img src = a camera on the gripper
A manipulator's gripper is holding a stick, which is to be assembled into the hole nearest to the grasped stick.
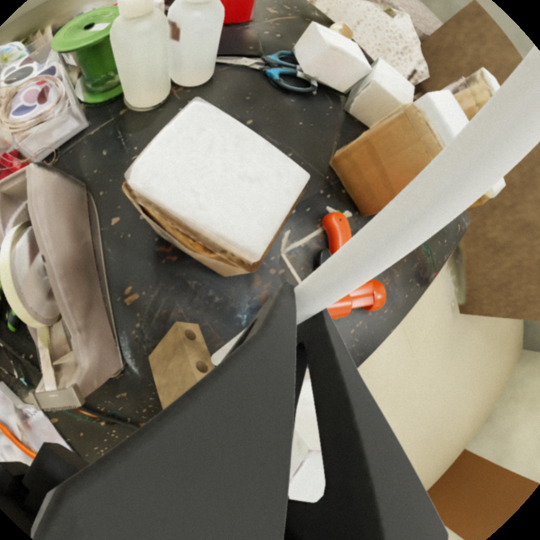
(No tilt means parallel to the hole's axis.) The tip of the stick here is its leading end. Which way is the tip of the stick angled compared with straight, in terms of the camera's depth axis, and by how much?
Away from the camera, 35°

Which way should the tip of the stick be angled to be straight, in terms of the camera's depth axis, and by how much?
Toward the camera, 35°

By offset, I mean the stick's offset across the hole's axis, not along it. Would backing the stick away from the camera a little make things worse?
Yes

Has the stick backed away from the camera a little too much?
Yes

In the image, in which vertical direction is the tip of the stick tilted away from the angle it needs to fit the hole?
Up
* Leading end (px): (217, 359)
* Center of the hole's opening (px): (201, 366)
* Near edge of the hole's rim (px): (198, 370)
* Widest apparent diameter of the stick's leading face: 14 px
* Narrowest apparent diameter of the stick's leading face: 13 px
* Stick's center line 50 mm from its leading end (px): (235, 347)
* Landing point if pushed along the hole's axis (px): (210, 365)
